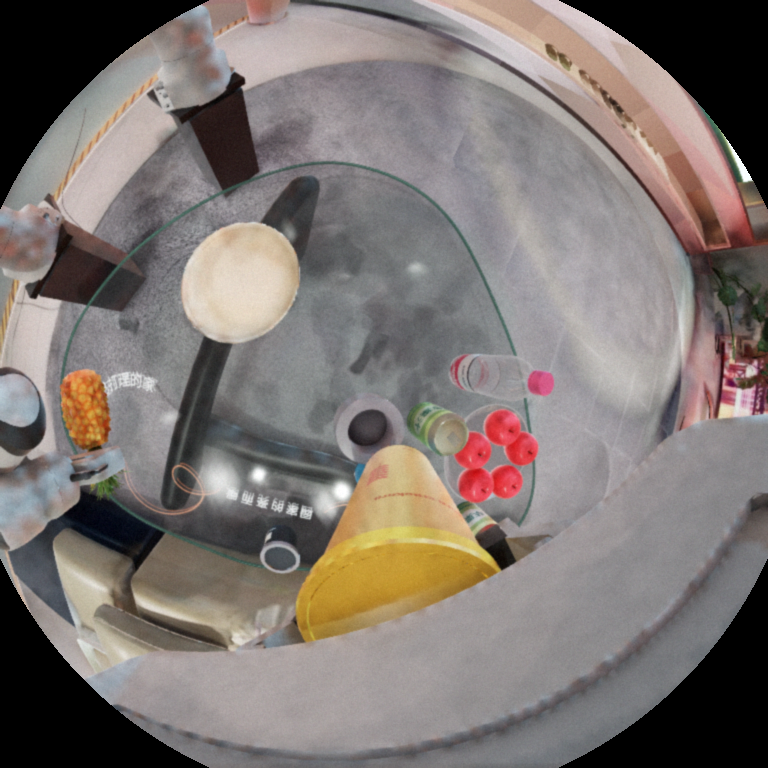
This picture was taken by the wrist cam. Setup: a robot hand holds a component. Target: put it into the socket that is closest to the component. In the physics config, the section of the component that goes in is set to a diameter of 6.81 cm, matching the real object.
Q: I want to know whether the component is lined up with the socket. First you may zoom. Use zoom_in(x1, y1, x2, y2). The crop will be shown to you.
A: zoom_in(220, 270, 620, 670)
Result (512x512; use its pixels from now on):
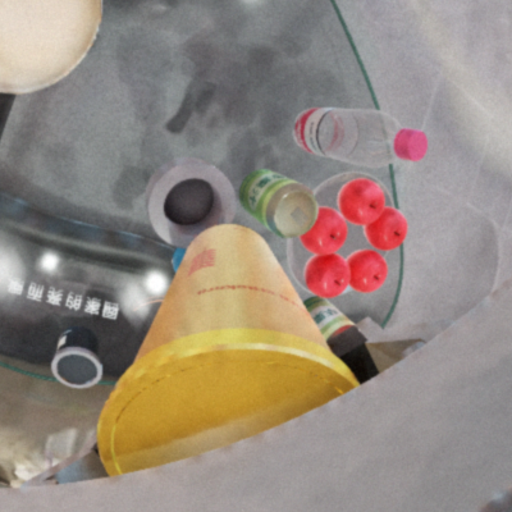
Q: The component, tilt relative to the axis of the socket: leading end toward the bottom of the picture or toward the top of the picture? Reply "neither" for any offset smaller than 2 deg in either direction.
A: down
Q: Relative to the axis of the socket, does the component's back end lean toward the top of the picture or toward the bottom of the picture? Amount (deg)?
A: 10 deg up
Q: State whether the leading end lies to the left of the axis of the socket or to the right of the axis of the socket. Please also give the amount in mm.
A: 11.2 mm left
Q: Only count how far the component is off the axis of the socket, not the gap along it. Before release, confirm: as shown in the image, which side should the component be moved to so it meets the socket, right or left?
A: Right
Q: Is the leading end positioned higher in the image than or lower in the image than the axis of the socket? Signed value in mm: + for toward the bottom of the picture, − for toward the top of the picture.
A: -3.9
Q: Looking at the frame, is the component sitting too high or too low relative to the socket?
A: Too high
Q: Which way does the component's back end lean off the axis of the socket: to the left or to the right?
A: left
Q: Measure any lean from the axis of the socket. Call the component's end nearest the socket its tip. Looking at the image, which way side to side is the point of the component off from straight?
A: Right
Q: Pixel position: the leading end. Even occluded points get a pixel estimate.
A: (228, 267)
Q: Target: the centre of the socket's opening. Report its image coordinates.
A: (193, 207)
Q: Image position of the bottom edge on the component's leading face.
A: (227, 309)
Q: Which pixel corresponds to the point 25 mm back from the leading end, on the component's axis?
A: (229, 276)
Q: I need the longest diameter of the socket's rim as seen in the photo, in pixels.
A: 59
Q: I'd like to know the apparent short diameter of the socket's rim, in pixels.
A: 55
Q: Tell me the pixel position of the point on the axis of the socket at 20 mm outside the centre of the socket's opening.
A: (196, 211)
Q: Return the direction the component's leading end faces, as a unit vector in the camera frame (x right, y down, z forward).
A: [0.04, 0.07, 1.00]
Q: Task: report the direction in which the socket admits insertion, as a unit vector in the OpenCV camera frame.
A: [-0.24, -0.11, 0.96]
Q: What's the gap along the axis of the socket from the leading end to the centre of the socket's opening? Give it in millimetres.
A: Hard to tell at this size: probably 145 to 192 mm. A closer look would help.
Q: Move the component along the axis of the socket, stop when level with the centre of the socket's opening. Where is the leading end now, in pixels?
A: (184, 204)
